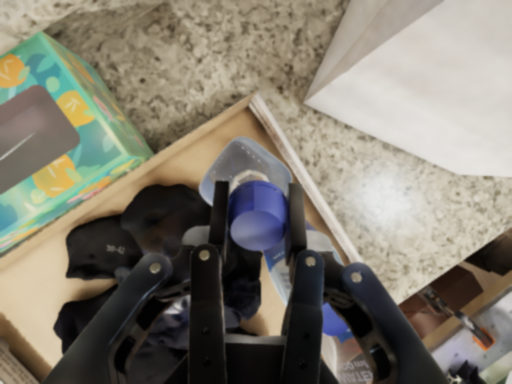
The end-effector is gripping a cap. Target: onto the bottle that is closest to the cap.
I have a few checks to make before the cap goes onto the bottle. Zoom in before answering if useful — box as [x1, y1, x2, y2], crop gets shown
[190, 130, 310, 250]
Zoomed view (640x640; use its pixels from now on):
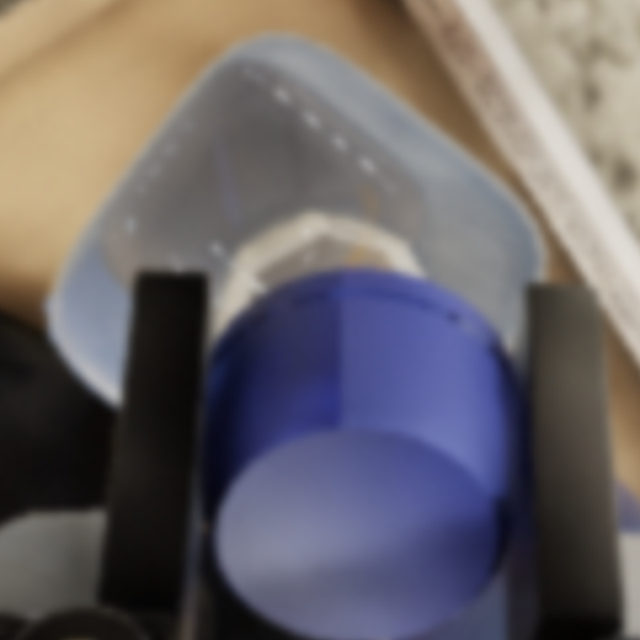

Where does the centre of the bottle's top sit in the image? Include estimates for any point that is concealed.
[336, 335]

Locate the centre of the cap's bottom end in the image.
[359, 398]

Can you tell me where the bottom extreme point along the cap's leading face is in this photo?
[360, 521]

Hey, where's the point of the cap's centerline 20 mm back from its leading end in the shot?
[357, 529]

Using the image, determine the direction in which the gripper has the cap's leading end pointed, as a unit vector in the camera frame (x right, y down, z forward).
[0.01, -0.55, 0.83]

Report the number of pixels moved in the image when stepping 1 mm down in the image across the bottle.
8.6

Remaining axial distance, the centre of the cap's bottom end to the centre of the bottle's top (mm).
Unclear from nearly end-on: probably 23 to 43 mm. A side view would help.

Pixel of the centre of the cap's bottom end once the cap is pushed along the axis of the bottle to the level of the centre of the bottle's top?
[331, 359]

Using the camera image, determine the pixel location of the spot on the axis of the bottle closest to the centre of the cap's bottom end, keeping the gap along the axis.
[365, 371]

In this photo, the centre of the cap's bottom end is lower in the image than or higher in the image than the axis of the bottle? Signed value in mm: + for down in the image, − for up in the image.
2.8

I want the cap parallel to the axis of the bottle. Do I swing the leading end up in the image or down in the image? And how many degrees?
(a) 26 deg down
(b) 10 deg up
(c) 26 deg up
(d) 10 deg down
a

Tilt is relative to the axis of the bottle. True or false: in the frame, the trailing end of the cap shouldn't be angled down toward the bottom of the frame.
True

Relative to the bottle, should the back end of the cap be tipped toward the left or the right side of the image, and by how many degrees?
Toward the right side, 7 degrees

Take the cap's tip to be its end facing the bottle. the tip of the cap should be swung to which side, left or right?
left
